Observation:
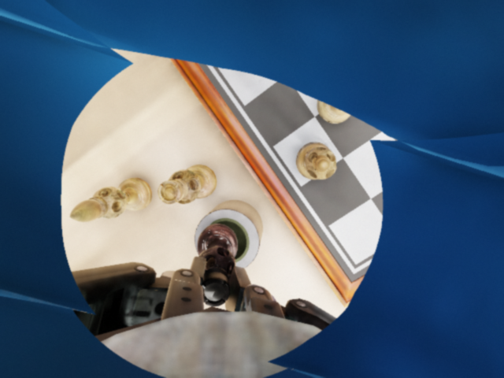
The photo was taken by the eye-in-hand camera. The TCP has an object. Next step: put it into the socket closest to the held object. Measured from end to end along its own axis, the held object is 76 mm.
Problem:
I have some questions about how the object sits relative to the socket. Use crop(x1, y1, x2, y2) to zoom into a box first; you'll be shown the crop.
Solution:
crop(140, 170, 300, 330)
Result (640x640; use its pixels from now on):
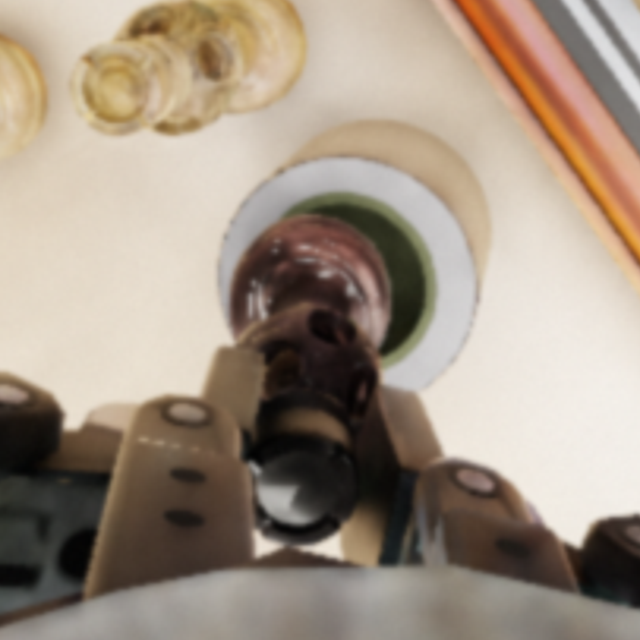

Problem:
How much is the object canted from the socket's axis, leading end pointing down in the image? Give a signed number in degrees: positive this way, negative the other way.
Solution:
0

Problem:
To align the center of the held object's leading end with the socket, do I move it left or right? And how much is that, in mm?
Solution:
Right, 5.6 mm

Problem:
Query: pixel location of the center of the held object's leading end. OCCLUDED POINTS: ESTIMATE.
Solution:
(311, 291)

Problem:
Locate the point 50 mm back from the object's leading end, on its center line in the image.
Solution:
(307, 397)

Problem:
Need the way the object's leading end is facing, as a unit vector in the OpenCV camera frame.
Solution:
[-0.10, -0.15, 0.98]

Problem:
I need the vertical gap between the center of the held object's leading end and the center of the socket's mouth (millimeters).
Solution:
5.7 mm

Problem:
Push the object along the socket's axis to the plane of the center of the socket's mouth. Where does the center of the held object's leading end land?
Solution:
(317, 282)

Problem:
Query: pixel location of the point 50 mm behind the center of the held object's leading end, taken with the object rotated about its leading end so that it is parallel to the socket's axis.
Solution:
(242, 394)
